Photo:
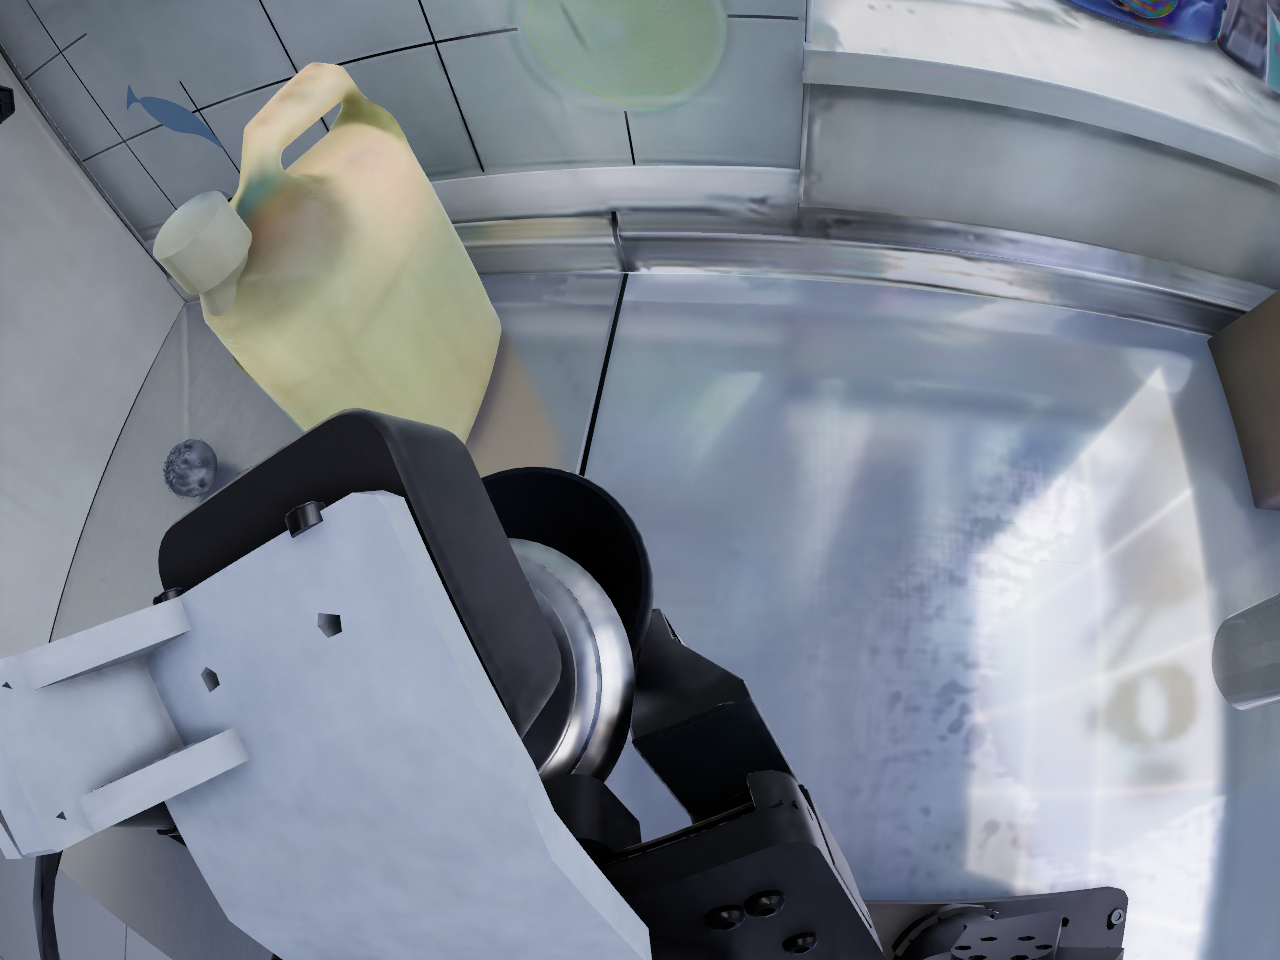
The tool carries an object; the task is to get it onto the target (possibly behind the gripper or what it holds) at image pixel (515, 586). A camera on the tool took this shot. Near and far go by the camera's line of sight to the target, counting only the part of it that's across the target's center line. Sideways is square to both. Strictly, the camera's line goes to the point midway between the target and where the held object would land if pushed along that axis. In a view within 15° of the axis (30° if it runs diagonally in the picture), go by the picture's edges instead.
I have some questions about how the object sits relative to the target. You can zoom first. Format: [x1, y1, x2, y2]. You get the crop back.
[240, 230, 970, 960]
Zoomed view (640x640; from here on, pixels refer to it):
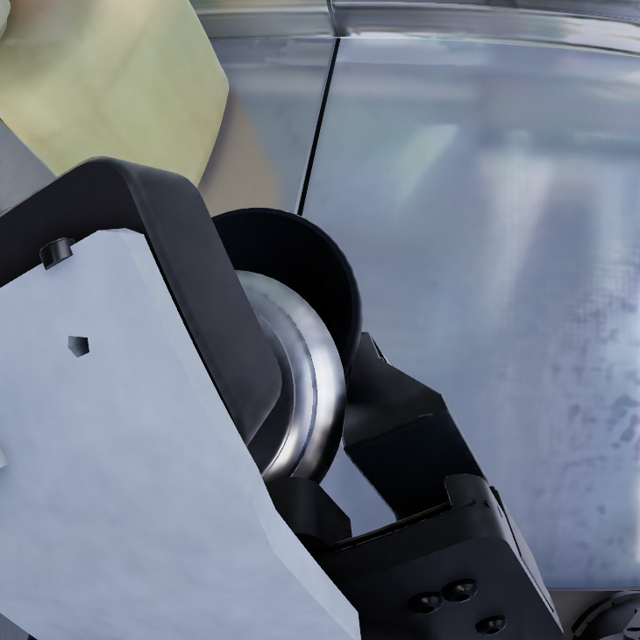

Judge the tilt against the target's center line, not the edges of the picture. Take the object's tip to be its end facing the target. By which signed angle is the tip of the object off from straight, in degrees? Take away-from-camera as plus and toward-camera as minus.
-6°

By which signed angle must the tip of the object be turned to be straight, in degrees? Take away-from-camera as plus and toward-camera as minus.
+6°

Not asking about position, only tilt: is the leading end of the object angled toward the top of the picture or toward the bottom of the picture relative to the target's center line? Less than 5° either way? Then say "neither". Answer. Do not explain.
Up

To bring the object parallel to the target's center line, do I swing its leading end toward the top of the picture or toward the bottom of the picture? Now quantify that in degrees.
Down, 7°

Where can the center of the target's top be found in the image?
(241, 312)

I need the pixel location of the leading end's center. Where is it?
(218, 399)

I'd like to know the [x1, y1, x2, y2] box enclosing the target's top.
[137, 205, 360, 431]

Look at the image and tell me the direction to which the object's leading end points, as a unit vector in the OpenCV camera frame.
[0.28, 0.37, 0.89]

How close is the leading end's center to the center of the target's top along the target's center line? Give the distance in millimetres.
8.0 mm

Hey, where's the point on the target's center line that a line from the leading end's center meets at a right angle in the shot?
(231, 303)

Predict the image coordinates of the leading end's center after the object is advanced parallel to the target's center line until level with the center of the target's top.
(229, 404)

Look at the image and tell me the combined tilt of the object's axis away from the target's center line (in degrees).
9°
